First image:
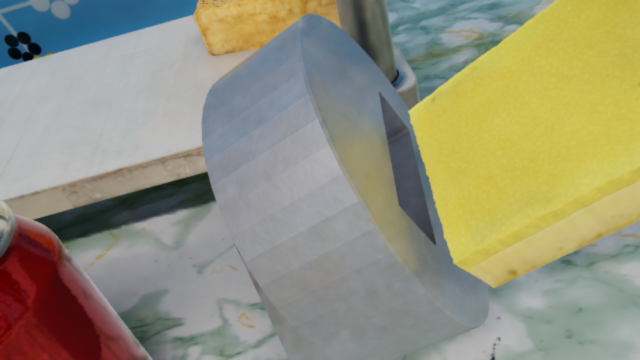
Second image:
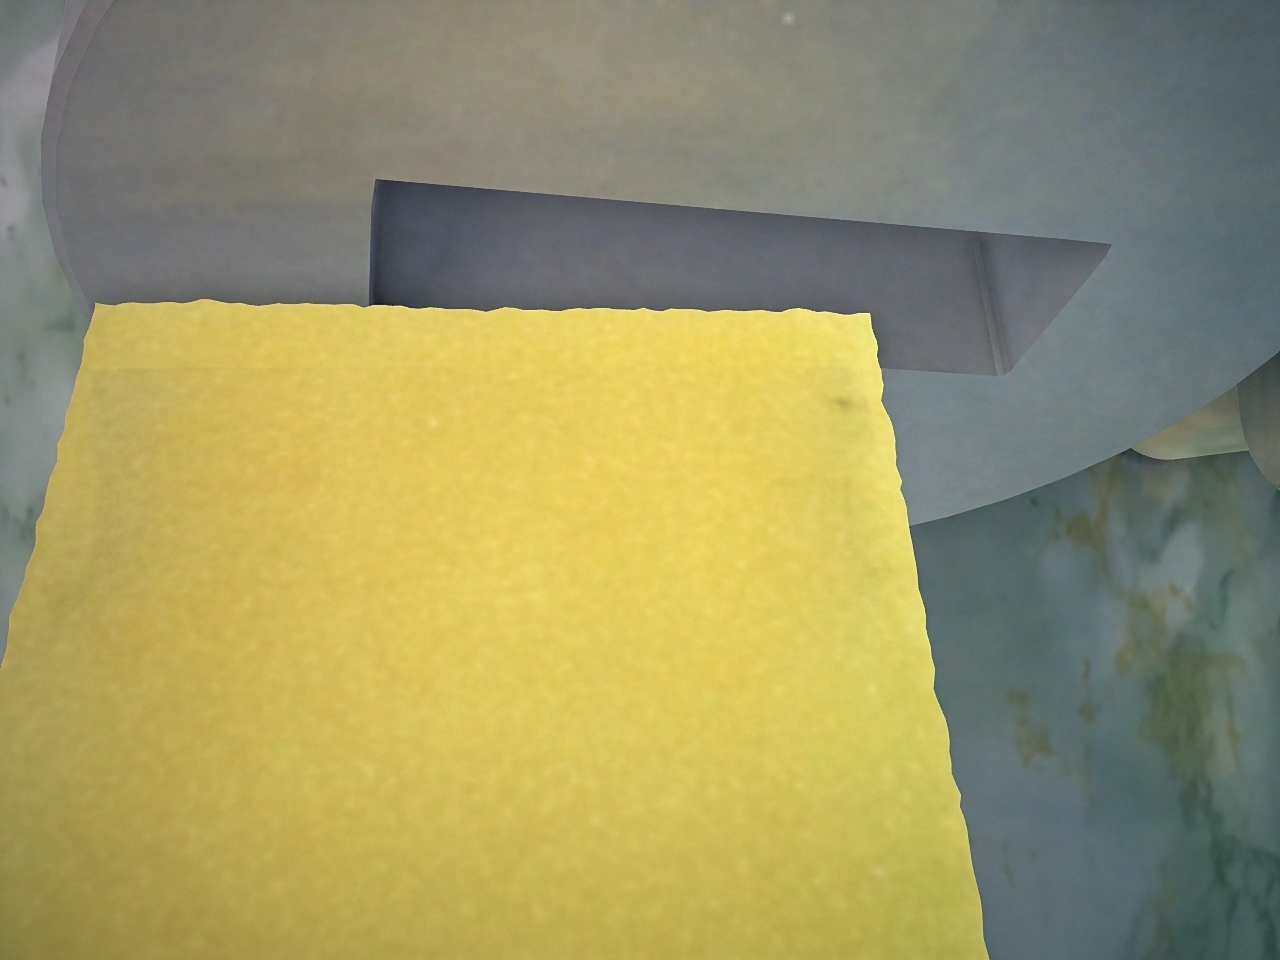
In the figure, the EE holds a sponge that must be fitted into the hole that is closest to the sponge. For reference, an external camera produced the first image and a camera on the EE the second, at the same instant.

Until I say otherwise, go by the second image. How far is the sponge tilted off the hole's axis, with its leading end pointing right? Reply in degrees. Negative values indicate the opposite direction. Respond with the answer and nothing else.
0

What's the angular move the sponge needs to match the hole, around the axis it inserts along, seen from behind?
7 degrees clockwise

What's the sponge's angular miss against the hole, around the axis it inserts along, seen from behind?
7 degrees counterclockwise

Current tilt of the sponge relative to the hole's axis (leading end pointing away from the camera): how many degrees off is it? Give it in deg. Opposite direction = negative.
7

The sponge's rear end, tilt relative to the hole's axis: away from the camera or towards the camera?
Towards

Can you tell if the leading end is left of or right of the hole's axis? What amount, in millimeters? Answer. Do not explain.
Left, 22.8 mm

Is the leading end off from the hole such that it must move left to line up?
No

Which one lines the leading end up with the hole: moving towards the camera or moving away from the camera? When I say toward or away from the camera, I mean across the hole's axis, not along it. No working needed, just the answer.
Away

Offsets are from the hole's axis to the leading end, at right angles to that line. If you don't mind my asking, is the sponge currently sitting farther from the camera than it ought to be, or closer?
closer

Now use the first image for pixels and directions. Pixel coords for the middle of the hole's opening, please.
(404, 160)

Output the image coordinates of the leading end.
(444, 192)

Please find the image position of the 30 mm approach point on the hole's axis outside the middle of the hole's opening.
(478, 119)

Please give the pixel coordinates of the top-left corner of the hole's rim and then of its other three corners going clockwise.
(378, 89), (408, 129), (437, 248), (398, 205)

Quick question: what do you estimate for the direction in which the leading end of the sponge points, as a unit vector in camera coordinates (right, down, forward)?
[-0.72, 0.51, 0.47]

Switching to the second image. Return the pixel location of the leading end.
(493, 378)

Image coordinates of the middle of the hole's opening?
(729, 289)

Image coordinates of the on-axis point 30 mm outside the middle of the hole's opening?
(755, 569)

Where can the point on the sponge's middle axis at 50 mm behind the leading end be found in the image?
(480, 912)

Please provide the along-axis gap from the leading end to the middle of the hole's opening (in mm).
10.5 mm

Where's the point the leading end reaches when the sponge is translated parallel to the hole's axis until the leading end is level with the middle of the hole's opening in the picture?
(493, 284)

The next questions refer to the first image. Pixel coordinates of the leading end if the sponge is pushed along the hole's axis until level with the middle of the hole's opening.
(416, 206)

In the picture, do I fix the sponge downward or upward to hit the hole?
Fix it upward in the picture.

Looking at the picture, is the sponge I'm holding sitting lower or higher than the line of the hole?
lower
